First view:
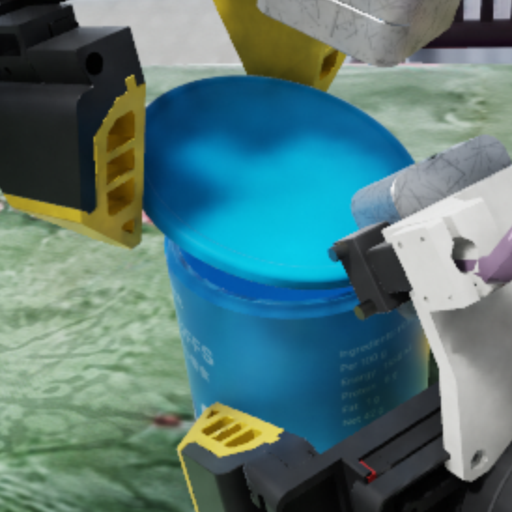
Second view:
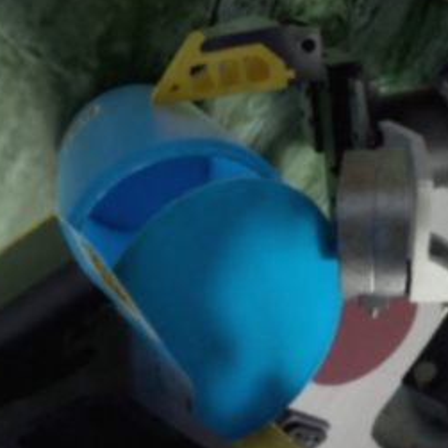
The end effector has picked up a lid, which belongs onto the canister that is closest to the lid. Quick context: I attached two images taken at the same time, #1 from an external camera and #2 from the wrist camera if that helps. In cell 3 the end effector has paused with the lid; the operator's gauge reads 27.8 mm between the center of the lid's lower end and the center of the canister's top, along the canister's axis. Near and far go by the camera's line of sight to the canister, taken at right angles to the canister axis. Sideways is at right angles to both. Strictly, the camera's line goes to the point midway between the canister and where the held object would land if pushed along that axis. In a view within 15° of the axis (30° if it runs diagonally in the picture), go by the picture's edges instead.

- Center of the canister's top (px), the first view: (293, 221)
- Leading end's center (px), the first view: (275, 173)
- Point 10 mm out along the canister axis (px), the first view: (291, 198)
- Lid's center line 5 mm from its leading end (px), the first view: (278, 162)
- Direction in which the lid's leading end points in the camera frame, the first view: [-0.15, 0.75, 0.64]
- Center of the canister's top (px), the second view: (188, 264)
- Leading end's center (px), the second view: (234, 323)
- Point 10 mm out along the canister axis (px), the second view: (195, 278)
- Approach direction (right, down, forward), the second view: [-0.35, -0.36, 0.86]
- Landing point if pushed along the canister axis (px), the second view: (209, 278)
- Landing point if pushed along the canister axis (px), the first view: (281, 240)

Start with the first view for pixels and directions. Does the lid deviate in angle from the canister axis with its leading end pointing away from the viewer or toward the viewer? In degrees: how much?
Away, 9°

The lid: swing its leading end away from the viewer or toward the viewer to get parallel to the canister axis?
Toward

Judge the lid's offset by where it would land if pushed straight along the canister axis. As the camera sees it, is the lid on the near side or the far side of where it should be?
the near side

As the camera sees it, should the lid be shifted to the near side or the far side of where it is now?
the far side

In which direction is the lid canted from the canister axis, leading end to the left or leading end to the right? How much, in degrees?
Left, 17°

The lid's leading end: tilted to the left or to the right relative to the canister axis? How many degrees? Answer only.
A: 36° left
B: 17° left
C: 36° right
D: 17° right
B
